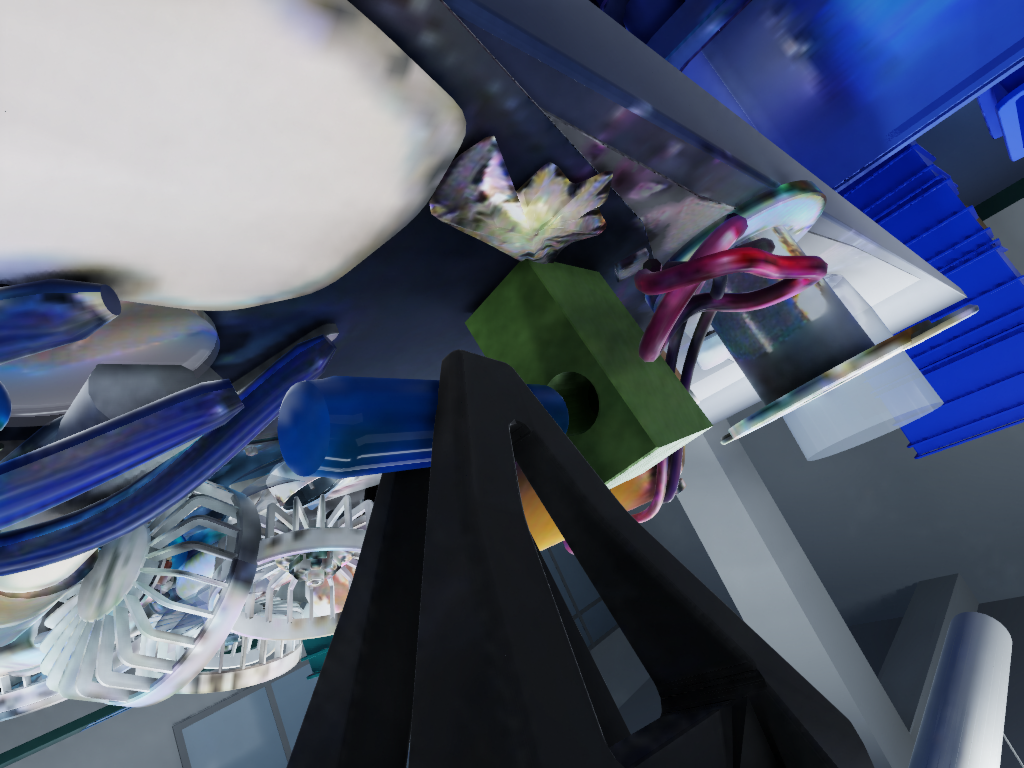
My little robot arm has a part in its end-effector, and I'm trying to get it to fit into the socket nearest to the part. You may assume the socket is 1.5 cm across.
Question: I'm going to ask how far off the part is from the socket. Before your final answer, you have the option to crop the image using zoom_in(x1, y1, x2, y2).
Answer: zoom_in(330, 280, 640, 590)
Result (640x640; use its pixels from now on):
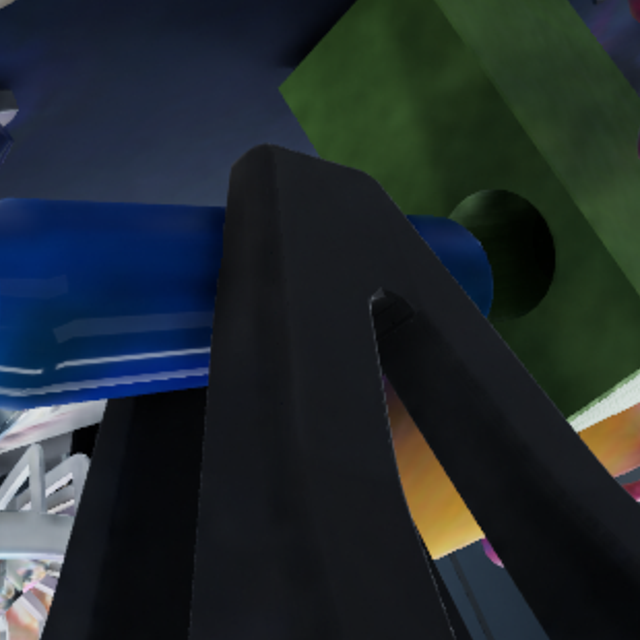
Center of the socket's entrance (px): (495, 255)
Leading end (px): (442, 285)
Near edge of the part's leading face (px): (499, 274)
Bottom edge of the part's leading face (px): (451, 352)
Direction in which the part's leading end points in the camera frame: [0.62, 0.02, 0.79]
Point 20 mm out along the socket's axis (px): (392, 273)
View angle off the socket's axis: 31°
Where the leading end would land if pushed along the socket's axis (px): (503, 272)
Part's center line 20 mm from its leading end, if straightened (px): (319, 309)
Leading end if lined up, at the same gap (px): (434, 265)
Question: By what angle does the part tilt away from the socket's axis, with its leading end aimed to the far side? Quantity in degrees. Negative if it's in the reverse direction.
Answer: 0
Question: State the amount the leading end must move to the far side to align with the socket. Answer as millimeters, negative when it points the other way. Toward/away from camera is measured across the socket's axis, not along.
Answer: 0
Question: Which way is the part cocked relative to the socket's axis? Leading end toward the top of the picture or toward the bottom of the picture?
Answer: Down
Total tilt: 5°
